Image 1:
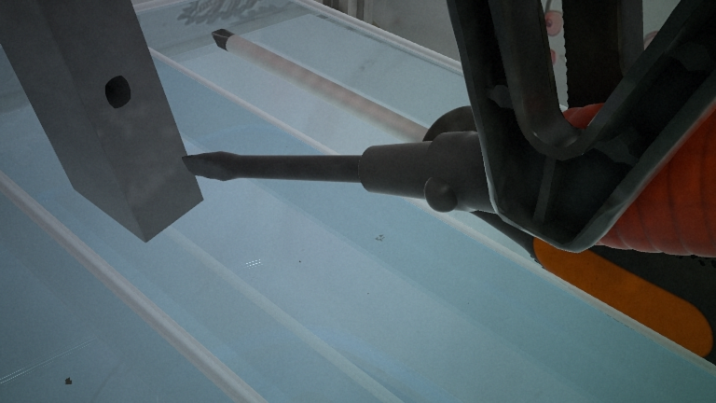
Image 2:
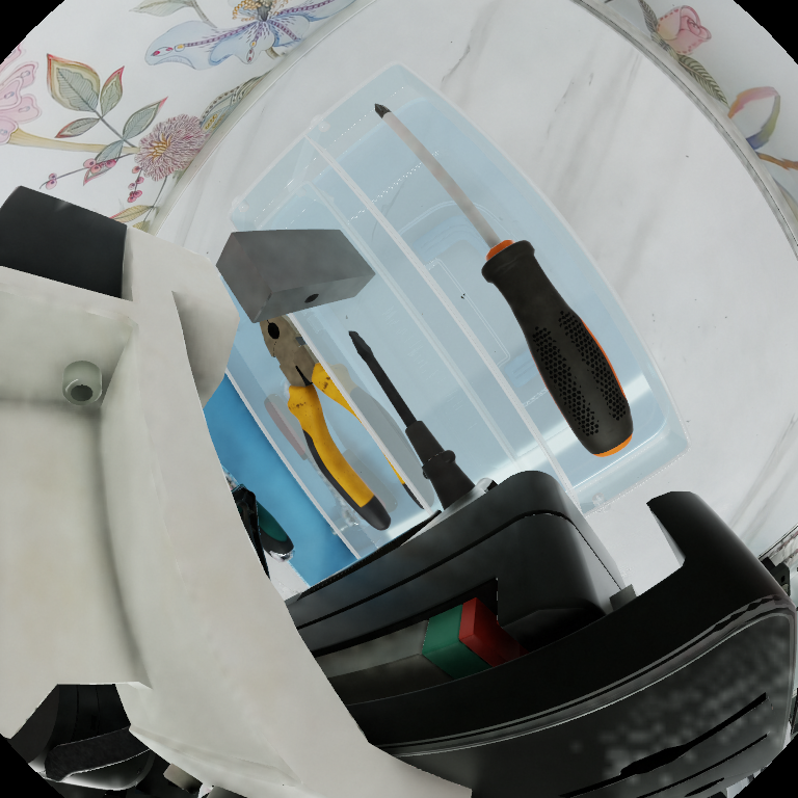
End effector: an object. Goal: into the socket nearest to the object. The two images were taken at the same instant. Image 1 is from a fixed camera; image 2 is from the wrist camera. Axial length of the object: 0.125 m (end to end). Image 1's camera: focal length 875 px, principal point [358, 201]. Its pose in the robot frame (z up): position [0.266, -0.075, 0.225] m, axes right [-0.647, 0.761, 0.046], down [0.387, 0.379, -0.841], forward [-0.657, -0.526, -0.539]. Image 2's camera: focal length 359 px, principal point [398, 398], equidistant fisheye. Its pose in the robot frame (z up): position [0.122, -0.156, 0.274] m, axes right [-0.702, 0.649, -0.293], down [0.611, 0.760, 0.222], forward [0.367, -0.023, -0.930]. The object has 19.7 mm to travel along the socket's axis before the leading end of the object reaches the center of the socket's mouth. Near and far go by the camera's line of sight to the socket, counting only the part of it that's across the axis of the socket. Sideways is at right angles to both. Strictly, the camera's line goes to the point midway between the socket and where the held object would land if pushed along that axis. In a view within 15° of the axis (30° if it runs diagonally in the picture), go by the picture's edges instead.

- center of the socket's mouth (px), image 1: [118, 92]
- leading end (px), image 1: [186, 165]
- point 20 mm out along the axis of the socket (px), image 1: [177, 127]
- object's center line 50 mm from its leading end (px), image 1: [379, 169]
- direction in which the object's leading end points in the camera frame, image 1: [-0.74, -0.04, 0.67]
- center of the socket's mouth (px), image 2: [311, 298]
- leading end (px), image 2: [351, 331]
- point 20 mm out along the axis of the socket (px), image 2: [339, 336]
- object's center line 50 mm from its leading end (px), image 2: [415, 428]
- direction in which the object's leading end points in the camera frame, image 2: [-0.51, -0.78, 0.37]
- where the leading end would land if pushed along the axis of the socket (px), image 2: [325, 296]
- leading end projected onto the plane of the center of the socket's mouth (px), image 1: [130, 129]

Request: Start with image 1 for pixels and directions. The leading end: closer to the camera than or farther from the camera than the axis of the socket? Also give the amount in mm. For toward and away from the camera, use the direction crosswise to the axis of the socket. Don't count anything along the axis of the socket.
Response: farther, 8 mm

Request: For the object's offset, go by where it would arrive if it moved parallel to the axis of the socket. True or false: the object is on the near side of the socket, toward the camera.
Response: False

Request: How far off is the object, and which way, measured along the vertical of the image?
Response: 5 mm toward the bottom

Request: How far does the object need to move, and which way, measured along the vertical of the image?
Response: 5 mm toward the top

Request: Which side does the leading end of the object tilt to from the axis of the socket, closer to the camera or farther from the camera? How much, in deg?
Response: farther, 12 degrees

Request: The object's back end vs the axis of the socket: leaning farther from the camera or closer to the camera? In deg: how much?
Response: closer, 12 degrees

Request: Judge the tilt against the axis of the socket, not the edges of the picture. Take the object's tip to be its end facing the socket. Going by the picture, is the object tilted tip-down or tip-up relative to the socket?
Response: tip-down

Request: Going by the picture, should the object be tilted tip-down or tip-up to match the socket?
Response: tip-up

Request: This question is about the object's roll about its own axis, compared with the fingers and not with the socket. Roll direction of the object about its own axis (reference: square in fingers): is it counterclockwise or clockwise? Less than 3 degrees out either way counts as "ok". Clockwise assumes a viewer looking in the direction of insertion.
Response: counterclockwise

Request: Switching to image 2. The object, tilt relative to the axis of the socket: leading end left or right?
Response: right

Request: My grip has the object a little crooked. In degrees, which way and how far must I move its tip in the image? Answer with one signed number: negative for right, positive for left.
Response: 3°

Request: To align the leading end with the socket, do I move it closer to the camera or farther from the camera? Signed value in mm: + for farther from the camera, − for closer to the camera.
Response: -8

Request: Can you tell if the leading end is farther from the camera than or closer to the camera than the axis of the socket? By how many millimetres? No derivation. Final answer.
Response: farther, 8 mm
